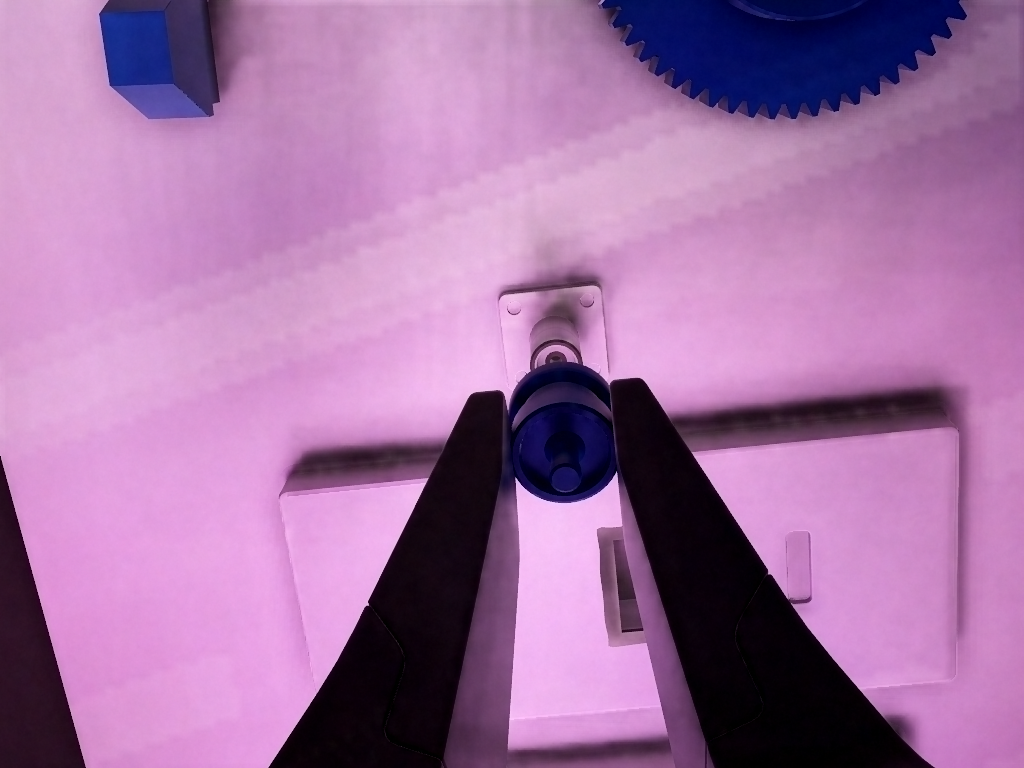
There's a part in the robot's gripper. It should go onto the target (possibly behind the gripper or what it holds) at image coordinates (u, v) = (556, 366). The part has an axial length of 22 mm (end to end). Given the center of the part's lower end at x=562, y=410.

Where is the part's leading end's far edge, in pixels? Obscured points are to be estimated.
x=567, y=460
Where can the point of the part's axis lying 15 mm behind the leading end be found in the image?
x=564, y=454
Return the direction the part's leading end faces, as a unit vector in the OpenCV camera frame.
[0.02, -0.34, 0.94]
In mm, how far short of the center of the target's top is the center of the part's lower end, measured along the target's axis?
27 mm
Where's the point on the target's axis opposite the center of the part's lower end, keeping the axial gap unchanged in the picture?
x=561, y=424
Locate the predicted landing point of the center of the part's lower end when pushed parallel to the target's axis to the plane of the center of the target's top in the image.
x=557, y=353
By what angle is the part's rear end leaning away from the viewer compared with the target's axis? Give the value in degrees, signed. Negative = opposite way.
+1
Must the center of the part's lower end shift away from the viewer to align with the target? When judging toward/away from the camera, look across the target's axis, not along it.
Yes
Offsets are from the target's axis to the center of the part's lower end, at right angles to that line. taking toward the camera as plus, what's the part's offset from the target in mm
+2 mm
